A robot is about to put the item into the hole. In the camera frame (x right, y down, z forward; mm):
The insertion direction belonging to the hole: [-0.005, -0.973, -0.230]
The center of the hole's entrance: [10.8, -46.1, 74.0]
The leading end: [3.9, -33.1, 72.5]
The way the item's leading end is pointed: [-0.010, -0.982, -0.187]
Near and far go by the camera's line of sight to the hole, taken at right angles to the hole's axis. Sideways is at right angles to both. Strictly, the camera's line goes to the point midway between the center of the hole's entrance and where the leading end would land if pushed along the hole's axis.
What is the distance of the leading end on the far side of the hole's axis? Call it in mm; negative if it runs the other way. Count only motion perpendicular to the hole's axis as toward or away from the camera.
-5.1

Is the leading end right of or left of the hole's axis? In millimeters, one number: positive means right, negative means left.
-6.5

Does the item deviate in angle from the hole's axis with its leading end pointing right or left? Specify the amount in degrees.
1° left

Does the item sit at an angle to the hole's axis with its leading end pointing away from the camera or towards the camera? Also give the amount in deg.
3° away
